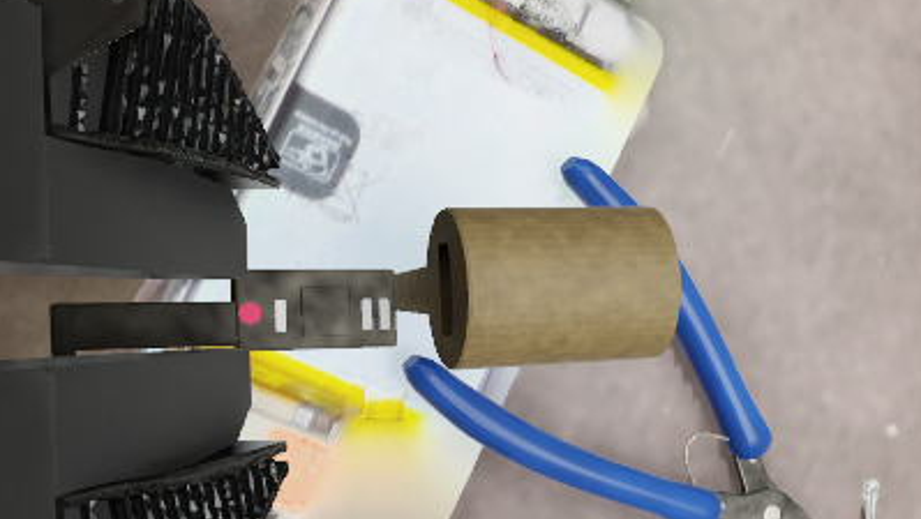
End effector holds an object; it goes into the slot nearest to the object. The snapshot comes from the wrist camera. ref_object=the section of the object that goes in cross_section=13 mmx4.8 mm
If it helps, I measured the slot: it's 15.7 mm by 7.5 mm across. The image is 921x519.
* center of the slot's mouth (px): (445, 289)
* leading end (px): (393, 308)
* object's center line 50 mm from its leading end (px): (65, 313)
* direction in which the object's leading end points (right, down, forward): [0.86, -0.03, 0.52]
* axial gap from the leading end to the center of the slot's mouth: 0.87 cm
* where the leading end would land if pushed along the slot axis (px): (443, 306)
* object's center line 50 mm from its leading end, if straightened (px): (63, 321)
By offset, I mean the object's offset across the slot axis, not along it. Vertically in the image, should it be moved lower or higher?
Higher
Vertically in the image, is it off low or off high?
Low
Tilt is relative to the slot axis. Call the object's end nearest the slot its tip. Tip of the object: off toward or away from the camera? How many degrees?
Away, 6.7°
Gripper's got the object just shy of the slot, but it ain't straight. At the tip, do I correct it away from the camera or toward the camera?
Toward
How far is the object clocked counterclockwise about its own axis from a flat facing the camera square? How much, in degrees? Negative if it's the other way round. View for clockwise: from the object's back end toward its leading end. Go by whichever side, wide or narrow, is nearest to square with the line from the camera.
+2.0
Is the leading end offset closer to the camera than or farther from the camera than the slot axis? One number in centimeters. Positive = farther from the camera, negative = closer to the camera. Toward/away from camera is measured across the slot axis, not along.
+0.17
